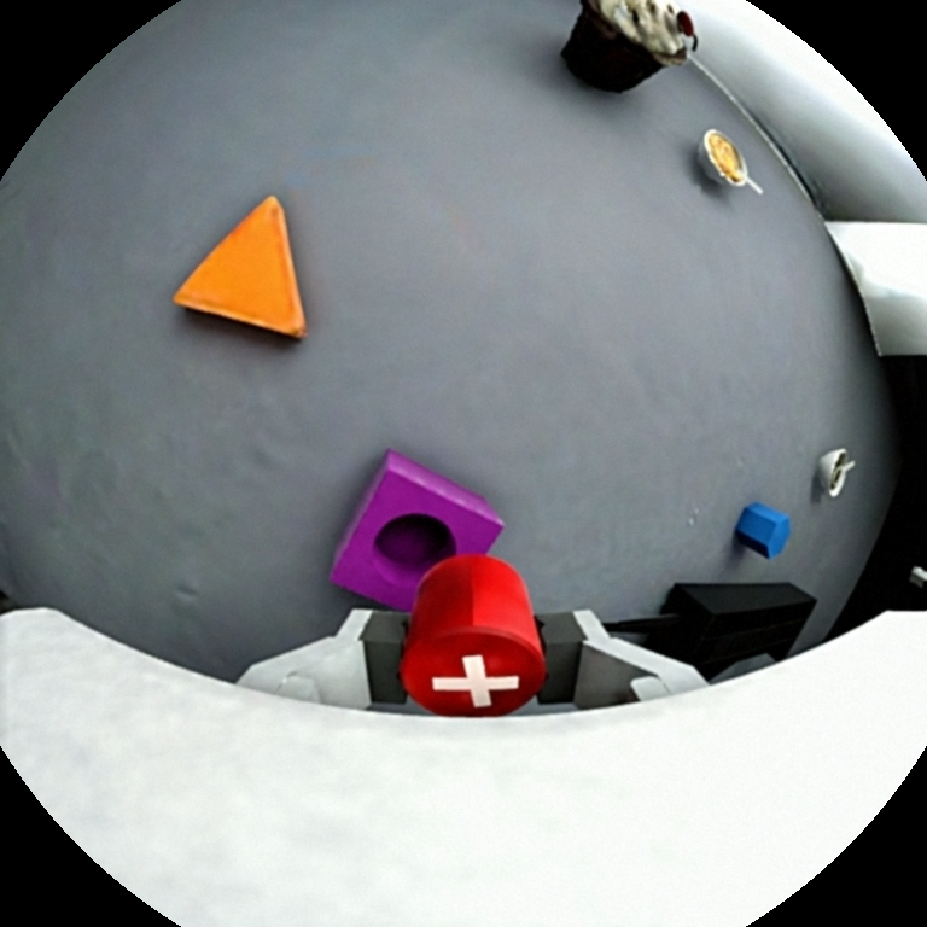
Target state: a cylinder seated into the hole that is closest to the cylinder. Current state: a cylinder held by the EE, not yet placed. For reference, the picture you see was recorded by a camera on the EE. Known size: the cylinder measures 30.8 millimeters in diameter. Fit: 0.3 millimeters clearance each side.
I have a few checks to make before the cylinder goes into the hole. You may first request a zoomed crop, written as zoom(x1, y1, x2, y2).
zoom(230, 390, 550, 710)
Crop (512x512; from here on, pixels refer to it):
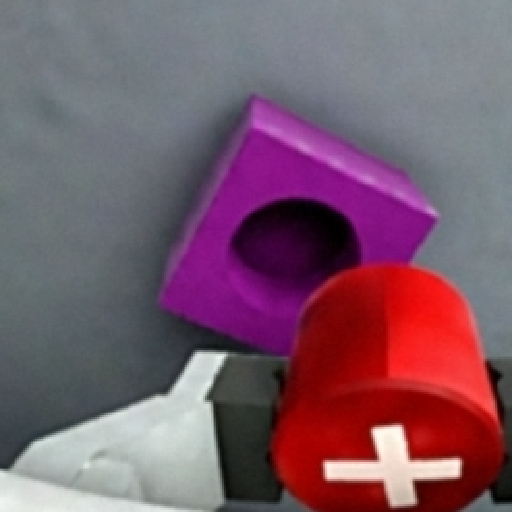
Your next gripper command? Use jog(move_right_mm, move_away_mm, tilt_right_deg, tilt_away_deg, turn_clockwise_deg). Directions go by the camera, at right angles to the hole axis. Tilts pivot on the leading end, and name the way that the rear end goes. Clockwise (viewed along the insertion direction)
jog(-13.2, 1.5, 12, 3, 0)
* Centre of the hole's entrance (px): (294, 260)
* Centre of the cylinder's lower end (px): (386, 337)
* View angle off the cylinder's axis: 36 degrees
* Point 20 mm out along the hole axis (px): (303, 307)
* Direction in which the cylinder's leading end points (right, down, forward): [0.01, -0.25, 0.97]
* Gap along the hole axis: 39 mm
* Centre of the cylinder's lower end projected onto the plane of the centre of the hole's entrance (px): (348, 240)
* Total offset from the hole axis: 13 mm
